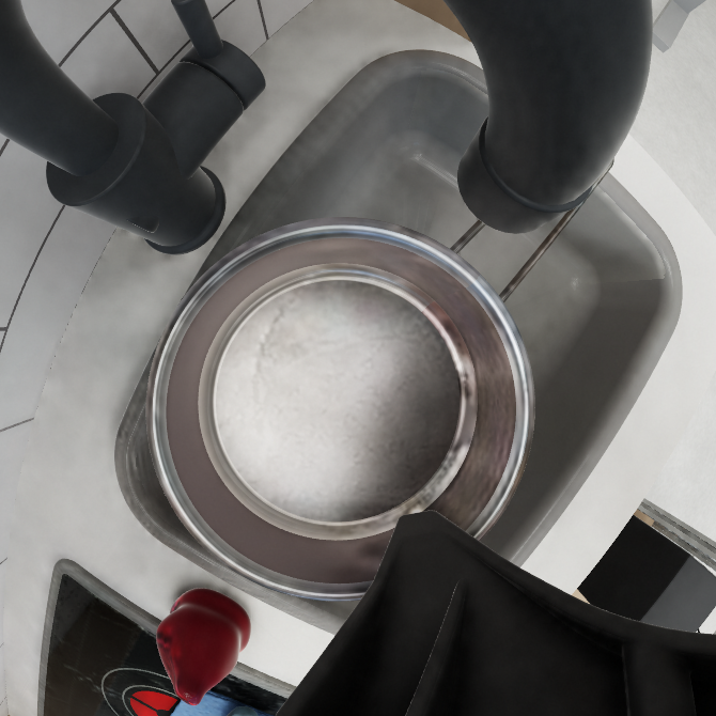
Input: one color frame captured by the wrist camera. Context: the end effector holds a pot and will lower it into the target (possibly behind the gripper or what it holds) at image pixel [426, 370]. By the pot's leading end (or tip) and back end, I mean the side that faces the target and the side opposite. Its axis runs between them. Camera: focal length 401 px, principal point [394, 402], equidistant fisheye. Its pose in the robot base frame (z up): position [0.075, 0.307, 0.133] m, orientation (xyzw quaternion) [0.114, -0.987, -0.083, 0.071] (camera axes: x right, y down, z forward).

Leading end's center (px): [339, 407]
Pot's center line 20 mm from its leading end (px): [344, 420]
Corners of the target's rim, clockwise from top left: [414, 41], [688, 276], [423, 658], [111, 492]
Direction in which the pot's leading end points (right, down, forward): [-0.19, -0.16, 0.97]
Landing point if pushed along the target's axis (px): [340, 396]

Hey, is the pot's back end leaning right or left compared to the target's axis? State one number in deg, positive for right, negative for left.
4

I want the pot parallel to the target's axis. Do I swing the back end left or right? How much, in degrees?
4° left

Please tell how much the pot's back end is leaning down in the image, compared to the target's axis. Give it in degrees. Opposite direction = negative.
-1

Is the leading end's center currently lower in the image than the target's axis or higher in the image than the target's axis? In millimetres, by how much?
9 mm lower

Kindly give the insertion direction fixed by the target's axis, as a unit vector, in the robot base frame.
[0.00, 0.00, -1.00]

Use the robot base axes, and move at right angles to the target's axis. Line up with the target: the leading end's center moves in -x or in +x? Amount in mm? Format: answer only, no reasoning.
28 mm -x

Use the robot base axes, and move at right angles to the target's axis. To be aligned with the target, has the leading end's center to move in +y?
No

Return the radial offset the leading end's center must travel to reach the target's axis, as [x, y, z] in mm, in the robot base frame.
[-27.9, -16.0, 0.0]
